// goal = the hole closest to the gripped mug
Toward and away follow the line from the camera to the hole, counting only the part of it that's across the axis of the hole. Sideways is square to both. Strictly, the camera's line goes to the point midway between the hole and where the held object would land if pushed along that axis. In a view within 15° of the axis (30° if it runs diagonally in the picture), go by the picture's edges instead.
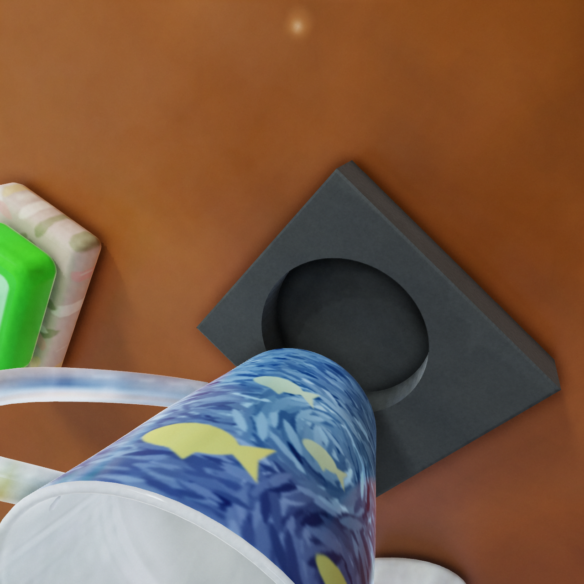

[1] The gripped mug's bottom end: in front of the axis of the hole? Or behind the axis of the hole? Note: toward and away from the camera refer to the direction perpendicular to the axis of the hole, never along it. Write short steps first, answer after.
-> Leading end at (300, 416), hole at (340, 340)
Gap along the axis ≈ 12.5 mm
Pushed straight in, it lands at (309, 400)
Its miss has a component of 67.1 px away from the viewer
Scale that way ≈ 1.92 px/mm
Offset = 67.1 / 1.92 = 34.9 mm
=> Behind
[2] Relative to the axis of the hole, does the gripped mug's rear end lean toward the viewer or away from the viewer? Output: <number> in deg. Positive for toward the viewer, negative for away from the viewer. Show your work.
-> If it were straight, the gripped mug would be seen about 41° from end-on
It's seen about 36° from end-on
Its rear end leans 41 - 36 = 5° toward the viewer, so its leading end points away from the viewer
=> 5
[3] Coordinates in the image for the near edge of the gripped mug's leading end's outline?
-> (333, 359)
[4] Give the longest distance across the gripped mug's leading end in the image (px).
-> 152 px
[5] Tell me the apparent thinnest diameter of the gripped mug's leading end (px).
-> 124 px
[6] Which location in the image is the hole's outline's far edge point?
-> (306, 398)
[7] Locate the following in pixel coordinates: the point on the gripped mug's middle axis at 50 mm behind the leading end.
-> (254, 495)
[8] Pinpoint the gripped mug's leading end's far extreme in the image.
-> (270, 466)
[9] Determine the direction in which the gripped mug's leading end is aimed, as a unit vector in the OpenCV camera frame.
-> [0.32, -0.30, 0.90]
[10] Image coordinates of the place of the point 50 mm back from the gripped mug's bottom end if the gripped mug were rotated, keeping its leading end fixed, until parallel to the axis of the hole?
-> (250, 502)
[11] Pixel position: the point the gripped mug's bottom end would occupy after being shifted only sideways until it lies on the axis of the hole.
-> (331, 354)
